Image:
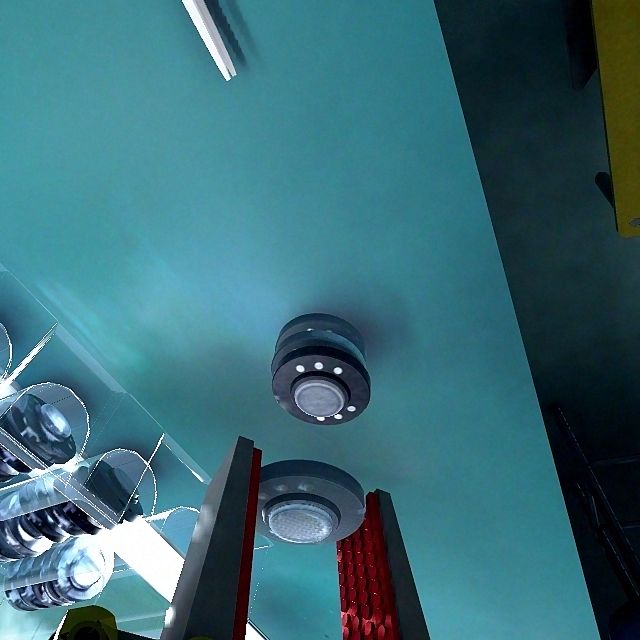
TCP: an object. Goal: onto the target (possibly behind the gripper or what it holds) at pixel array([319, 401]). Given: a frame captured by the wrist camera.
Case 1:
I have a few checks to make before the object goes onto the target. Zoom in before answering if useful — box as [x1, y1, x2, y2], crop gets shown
[120, 300, 380, 560]
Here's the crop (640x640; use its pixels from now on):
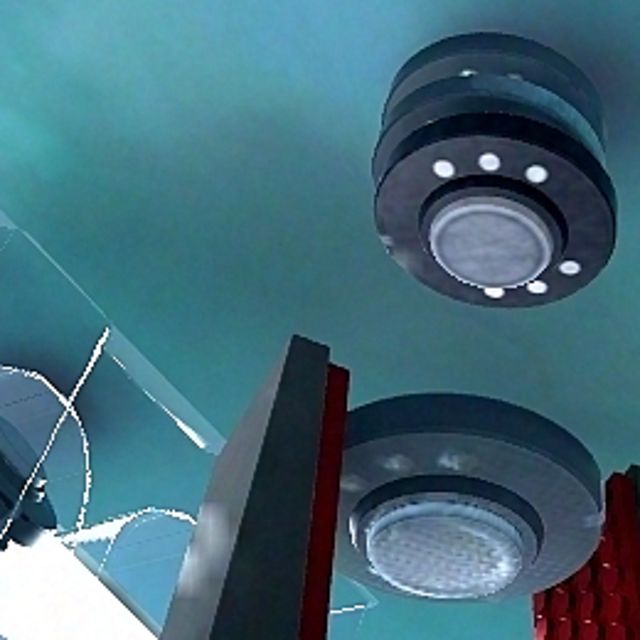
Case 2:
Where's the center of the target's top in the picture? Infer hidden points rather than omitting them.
[489, 249]
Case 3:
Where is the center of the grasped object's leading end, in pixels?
[450, 484]
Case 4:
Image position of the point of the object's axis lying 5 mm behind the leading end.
[447, 522]
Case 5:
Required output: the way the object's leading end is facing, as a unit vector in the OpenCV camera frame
[0.04, -0.62, 0.78]
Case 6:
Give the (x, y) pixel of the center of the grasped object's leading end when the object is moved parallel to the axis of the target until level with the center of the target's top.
[493, 238]
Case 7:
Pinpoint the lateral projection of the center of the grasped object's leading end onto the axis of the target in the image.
[446, 496]
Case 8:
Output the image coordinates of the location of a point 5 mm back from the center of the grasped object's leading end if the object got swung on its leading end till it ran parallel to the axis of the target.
[444, 522]
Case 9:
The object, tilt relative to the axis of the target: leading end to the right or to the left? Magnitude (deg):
left, 5°
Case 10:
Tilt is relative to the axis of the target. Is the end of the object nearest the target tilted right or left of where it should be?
left
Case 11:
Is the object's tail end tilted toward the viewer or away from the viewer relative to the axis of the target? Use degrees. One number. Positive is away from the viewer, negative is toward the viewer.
0
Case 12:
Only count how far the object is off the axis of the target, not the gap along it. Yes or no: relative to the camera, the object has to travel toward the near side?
No
